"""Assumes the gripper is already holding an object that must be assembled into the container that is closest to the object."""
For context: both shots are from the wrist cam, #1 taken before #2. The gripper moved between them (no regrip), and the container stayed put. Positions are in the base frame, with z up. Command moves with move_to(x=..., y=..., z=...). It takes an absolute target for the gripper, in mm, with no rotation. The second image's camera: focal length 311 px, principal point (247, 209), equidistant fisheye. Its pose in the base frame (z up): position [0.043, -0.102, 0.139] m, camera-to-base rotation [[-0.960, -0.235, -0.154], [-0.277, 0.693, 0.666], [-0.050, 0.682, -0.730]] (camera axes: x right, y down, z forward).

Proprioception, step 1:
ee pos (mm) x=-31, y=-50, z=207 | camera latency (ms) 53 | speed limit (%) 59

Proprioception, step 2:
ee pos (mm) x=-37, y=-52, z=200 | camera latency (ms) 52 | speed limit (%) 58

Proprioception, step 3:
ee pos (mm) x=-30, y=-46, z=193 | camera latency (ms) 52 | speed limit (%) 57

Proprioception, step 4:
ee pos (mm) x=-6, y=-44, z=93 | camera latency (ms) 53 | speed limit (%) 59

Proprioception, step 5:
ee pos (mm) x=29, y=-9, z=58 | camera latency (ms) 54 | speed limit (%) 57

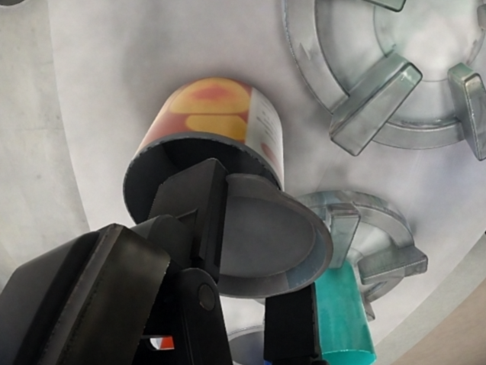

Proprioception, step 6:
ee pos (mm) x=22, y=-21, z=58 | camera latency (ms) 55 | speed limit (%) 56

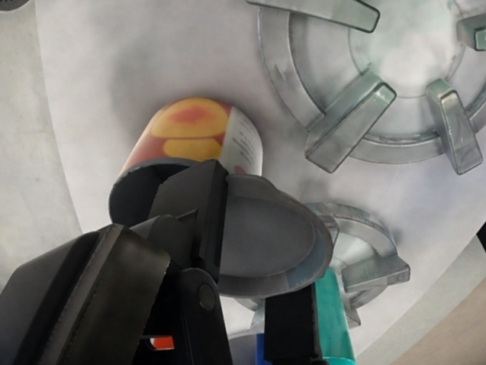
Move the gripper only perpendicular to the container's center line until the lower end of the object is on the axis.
move_to(x=46, y=-12, z=58)

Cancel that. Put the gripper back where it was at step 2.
move_to(x=-37, y=-52, z=200)
